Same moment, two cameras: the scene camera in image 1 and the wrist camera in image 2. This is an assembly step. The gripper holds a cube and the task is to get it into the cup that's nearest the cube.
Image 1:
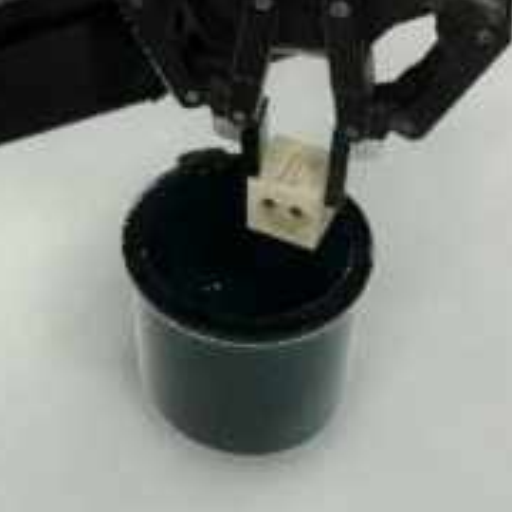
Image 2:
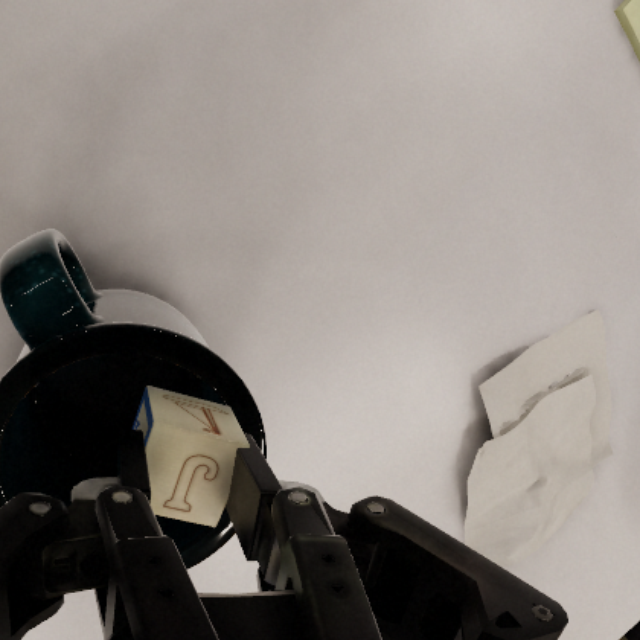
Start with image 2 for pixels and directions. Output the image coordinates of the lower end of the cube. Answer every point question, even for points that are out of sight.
(175, 434)

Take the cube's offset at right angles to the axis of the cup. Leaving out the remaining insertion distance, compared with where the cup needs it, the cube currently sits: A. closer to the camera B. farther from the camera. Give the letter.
A

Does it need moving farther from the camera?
Yes.

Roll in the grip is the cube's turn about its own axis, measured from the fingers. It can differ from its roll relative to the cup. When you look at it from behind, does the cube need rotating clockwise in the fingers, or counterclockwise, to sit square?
counterclockwise

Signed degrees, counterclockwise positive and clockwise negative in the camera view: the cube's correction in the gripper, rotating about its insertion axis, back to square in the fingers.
13°

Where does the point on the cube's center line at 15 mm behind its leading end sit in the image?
(180, 455)

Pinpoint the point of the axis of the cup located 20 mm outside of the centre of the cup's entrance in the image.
(123, 502)

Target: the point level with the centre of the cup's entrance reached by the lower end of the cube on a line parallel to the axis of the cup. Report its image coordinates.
(175, 433)

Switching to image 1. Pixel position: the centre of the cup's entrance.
(245, 235)

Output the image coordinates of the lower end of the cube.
(293, 215)

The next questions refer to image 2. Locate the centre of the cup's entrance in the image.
(121, 472)

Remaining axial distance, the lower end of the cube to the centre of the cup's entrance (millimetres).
0.6 mm

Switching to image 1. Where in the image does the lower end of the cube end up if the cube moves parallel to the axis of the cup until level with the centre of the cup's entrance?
(293, 216)

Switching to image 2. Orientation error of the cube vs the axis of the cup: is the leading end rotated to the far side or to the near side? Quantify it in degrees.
1 deg to the near side

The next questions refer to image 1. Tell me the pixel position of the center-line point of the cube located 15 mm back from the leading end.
(294, 190)

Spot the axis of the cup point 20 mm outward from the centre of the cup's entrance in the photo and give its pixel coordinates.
(245, 201)

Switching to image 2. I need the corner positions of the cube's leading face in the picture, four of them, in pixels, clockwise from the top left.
(146, 384), (231, 406), (202, 480), (120, 461)
